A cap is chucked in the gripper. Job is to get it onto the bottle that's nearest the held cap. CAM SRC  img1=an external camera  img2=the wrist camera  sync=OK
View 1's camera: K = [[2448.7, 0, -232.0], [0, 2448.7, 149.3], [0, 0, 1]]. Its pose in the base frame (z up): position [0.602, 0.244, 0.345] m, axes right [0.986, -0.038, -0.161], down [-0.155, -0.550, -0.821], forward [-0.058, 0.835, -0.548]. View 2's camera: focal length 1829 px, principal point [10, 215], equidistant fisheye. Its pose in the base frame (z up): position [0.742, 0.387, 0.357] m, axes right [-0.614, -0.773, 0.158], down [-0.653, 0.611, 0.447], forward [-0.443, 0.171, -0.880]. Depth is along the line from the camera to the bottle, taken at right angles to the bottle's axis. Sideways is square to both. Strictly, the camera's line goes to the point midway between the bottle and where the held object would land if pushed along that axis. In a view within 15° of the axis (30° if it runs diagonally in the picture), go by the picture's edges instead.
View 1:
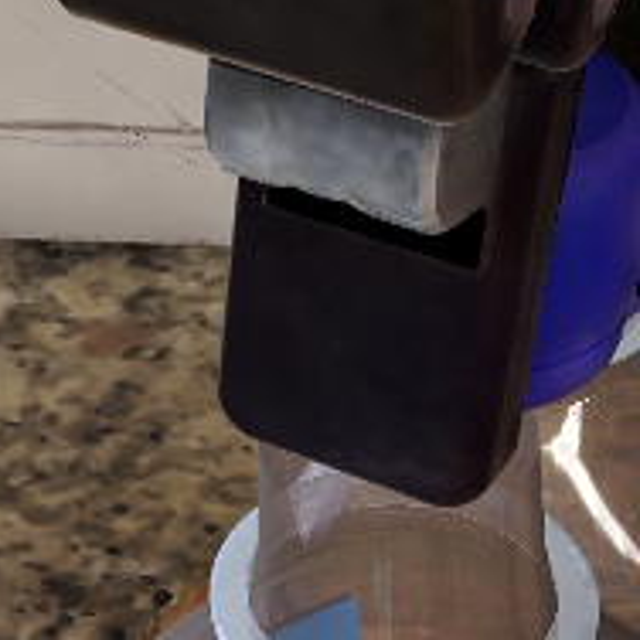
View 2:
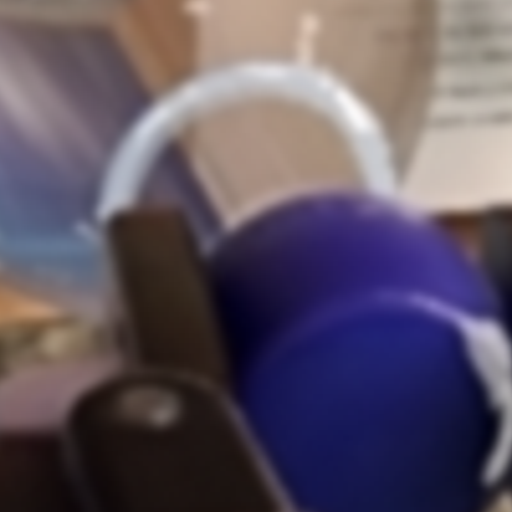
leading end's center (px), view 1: [429, 312]
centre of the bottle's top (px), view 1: [396, 434]
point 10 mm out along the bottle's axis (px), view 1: [393, 342]
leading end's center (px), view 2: [326, 331]
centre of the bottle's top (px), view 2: [298, 287]
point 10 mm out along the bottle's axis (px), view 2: [328, 337]
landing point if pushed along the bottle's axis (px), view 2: [287, 266]
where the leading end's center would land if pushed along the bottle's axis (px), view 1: [431, 433]

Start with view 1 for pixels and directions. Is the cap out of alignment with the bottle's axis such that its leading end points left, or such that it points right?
left

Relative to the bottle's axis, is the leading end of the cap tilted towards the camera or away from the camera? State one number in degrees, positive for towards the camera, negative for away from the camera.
4.3

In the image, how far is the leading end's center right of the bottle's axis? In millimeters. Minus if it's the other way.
2.9

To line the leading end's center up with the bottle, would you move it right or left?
left

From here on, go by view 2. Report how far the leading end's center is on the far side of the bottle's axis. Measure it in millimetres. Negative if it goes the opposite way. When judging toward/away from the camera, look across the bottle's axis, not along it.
-2.9

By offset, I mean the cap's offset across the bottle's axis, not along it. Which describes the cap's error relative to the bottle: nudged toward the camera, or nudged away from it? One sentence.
It's nudged toward the camera.
